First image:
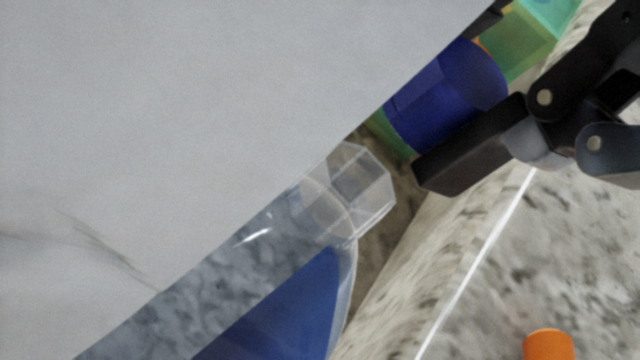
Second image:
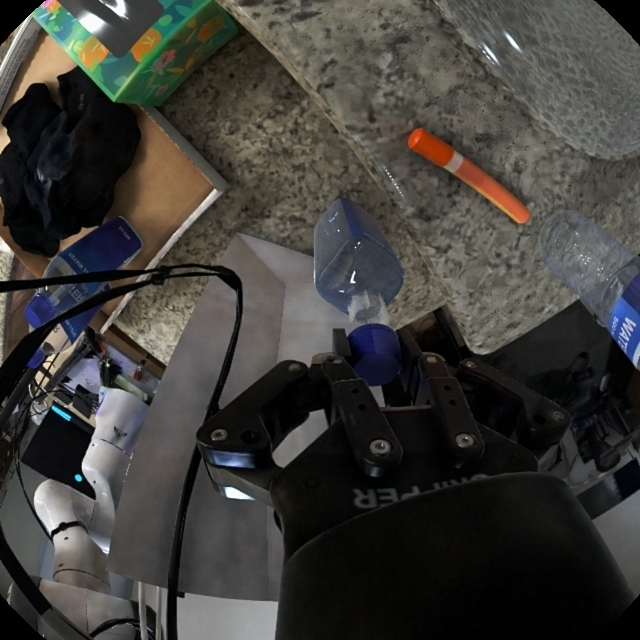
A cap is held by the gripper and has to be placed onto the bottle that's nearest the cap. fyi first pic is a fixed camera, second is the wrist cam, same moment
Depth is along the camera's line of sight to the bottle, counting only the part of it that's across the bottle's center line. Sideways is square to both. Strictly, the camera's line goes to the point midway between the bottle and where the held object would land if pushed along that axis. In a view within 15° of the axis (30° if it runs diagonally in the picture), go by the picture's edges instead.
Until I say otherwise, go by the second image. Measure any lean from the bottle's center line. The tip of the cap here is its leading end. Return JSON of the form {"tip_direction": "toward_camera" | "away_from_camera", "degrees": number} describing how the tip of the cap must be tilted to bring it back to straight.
{"tip_direction": "toward_camera", "degrees": 2.6}

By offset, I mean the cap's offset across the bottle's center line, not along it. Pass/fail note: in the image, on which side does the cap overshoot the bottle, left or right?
Left

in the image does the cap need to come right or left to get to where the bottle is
right

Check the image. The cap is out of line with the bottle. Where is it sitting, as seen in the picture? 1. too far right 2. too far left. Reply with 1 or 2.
2

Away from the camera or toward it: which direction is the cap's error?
Toward the camera.

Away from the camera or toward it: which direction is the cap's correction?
Away from the camera.

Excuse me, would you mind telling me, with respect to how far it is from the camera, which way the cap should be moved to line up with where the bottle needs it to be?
Farther from the camera
